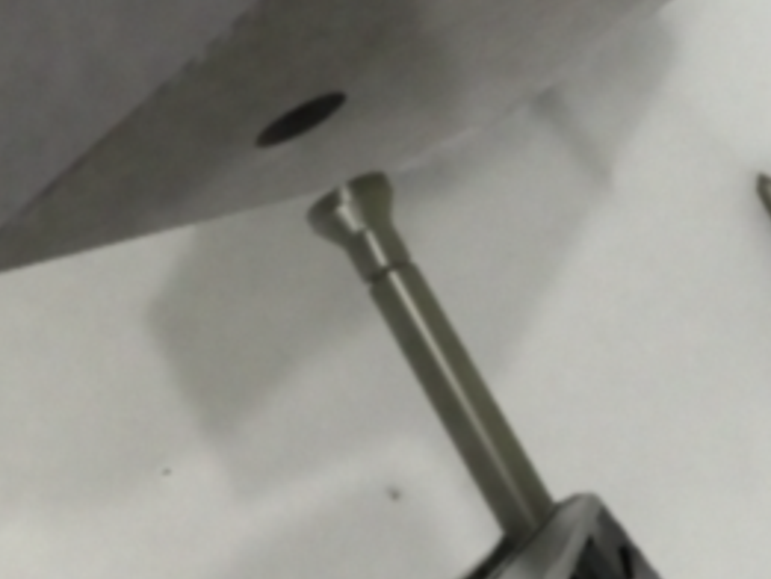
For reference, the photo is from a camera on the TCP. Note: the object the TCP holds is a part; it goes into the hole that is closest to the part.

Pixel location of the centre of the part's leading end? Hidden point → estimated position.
[344, 193]
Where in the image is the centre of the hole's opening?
[301, 120]
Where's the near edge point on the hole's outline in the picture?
[294, 108]
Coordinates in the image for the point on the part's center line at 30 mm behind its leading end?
[482, 435]
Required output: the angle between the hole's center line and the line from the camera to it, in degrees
75°
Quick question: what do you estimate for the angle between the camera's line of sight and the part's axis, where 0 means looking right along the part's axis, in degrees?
73°
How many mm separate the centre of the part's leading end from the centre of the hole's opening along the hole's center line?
9.7 mm
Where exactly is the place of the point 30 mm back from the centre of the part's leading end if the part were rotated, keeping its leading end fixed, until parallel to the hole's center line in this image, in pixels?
[483, 433]
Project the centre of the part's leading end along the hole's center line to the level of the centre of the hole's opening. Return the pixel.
[301, 120]
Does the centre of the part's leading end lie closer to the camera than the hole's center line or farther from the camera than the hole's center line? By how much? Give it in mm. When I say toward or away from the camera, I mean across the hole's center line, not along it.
farther, 0.1 mm
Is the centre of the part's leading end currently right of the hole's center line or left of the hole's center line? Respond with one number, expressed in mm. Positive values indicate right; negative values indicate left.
0.0
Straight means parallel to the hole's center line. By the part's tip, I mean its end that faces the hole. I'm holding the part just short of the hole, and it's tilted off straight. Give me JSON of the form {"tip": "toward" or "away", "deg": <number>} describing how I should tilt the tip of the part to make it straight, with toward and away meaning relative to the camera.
{"tip": "toward", "deg": 8}
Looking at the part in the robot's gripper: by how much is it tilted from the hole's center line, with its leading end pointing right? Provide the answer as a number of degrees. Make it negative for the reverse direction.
0
